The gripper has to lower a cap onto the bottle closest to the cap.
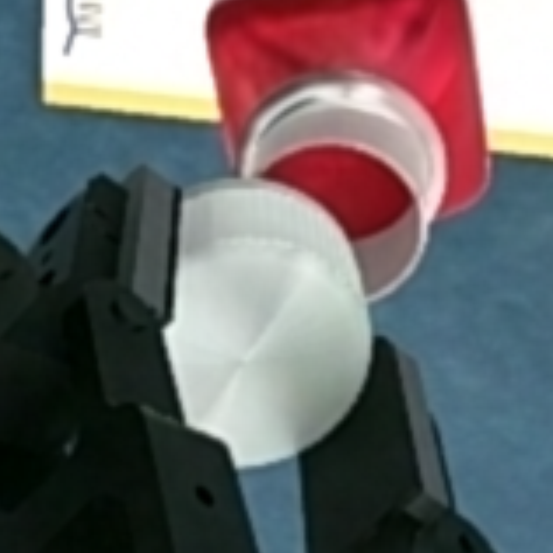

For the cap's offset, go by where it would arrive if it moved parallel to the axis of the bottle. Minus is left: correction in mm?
14 mm
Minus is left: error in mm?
-14 mm
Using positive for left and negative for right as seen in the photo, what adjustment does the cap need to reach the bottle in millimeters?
-14 mm
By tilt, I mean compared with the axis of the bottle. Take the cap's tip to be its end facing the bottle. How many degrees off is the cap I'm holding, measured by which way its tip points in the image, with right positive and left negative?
-12°
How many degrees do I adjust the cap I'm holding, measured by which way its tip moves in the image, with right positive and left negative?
12°
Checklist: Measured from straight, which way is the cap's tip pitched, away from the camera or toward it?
The tip is pitched 6° away from the camera.
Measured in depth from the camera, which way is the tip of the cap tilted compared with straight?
Away from the camera
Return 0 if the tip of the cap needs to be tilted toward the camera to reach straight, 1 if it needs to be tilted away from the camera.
0
